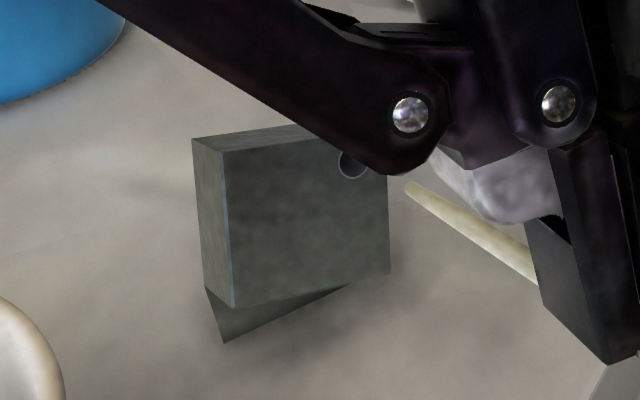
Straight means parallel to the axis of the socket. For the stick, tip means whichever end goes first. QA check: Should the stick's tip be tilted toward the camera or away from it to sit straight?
The tip should be tilted 12° toward the camera.

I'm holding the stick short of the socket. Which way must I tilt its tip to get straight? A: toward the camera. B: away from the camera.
A

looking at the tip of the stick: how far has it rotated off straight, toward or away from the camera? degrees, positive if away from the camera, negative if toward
+12°

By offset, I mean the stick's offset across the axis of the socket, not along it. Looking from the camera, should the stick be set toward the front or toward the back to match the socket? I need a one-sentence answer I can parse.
It should be set toward the front.

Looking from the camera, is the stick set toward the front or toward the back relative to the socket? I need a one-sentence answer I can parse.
It is set toward the back.

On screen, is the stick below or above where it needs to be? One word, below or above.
below
